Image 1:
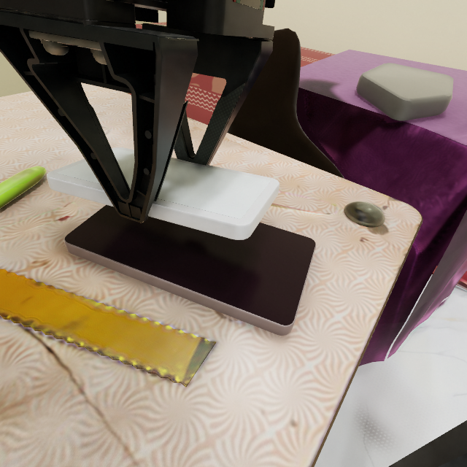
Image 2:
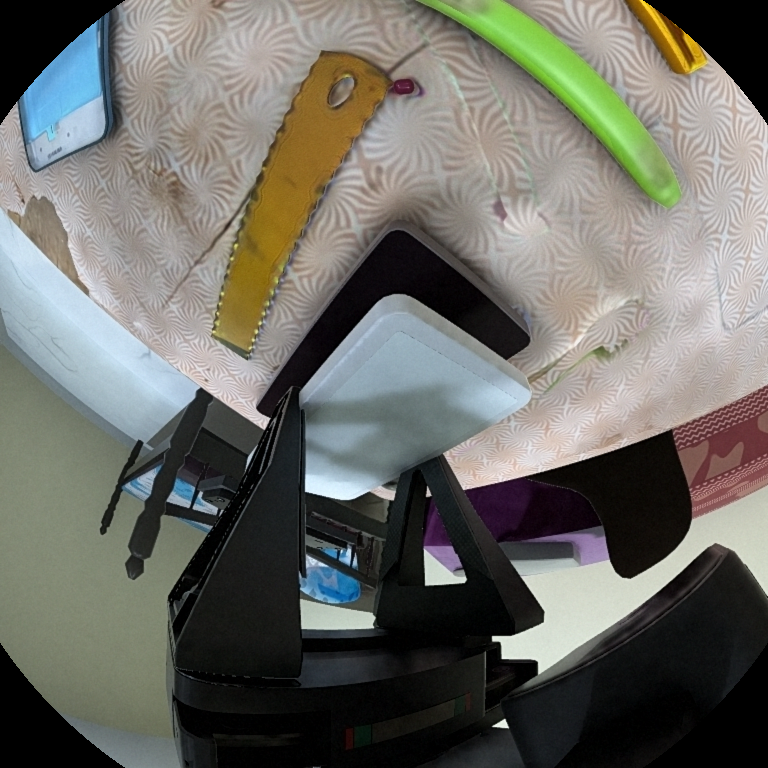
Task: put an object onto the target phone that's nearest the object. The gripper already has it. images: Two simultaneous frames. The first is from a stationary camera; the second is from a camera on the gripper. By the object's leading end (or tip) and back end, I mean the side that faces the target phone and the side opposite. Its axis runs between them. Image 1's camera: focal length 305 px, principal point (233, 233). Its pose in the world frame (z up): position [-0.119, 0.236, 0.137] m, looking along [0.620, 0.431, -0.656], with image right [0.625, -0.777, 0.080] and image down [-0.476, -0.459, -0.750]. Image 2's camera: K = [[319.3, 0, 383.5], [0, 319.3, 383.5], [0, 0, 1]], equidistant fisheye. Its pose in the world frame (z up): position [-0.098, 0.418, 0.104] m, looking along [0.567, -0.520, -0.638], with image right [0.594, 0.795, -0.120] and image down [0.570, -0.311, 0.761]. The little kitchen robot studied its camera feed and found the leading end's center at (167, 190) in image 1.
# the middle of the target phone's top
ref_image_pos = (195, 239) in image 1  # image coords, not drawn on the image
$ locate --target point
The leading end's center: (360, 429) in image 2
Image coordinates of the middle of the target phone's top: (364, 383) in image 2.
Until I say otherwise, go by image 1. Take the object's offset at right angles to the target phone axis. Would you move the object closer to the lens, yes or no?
Yes
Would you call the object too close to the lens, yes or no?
No
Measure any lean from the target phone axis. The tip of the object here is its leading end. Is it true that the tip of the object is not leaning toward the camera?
No
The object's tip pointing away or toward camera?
toward
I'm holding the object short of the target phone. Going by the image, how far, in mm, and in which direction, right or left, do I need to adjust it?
15 mm, right
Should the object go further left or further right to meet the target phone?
right
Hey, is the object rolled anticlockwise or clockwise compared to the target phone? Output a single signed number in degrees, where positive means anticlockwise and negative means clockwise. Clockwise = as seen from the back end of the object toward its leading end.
-1
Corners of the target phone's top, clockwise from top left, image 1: (57, 240), (133, 182), (318, 239), (293, 331)
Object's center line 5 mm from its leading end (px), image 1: (166, 182)
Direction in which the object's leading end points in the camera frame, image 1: [-0.06, 0.84, 0.54]
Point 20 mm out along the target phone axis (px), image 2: (357, 418)
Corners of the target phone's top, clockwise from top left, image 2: (394, 219), (538, 342), (352, 456), (252, 410)
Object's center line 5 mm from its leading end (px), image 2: (360, 441)
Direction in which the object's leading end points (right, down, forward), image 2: [-0.03, -0.78, 0.63]
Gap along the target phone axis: 34 mm
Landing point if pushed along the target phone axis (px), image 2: (373, 362)
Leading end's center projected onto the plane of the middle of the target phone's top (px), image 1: (170, 237)
